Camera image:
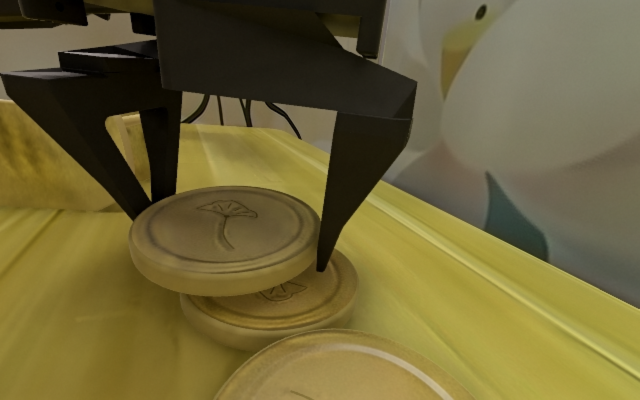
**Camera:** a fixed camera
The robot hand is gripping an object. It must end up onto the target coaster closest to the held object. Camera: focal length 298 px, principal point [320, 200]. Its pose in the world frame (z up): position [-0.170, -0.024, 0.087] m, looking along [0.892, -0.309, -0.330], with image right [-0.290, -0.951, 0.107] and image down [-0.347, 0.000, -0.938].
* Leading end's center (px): [233, 236]
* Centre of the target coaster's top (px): [274, 268]
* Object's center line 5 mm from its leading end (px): [233, 226]
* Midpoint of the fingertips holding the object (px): [238, 248]
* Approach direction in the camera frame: [-0.11, 0.94, 0.33]
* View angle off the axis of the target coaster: 57 degrees
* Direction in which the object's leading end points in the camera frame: [-0.10, 0.91, 0.41]
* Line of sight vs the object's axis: 59 degrees
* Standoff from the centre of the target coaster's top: 13 mm
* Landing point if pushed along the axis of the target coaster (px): [233, 260]
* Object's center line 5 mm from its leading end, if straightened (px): [233, 226]
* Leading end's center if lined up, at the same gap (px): [276, 243]
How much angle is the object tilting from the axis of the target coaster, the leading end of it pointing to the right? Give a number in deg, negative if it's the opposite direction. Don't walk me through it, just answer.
1
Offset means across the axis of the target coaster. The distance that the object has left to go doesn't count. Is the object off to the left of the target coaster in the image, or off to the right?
It's off to the left.
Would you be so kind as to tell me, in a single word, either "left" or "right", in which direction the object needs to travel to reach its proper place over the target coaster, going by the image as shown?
right
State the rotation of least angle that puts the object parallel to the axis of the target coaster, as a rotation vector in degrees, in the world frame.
[2, 4, 0]
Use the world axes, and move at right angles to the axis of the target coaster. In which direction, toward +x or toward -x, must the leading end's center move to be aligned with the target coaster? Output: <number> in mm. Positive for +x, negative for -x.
-9
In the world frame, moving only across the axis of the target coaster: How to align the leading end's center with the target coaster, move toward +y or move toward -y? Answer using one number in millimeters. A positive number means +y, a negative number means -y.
-18
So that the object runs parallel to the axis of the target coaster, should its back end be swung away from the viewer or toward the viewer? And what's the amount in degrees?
4 degrees away
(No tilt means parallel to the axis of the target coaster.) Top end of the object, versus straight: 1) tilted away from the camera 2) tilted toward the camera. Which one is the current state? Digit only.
2
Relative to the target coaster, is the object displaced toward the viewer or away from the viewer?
Away from the viewer
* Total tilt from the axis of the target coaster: 5 degrees
